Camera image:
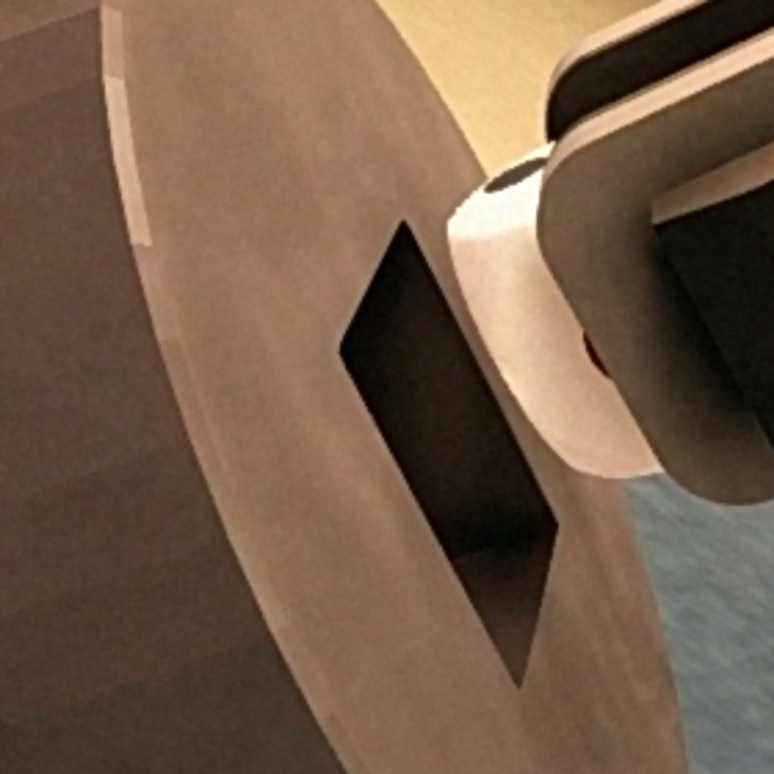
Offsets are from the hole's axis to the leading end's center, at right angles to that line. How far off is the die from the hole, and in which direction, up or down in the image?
4 mm up
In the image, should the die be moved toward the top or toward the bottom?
Bottom
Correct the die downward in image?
Yes
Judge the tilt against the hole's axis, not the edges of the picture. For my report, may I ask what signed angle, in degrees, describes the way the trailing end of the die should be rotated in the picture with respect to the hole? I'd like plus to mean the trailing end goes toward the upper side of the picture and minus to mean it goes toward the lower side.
-6°
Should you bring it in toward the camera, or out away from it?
In toward the camera
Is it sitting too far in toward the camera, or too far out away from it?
Too far out away from it
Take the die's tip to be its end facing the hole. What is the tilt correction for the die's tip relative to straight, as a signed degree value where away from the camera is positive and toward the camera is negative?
+3°
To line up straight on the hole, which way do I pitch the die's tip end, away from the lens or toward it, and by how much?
Away from the lens, 3°
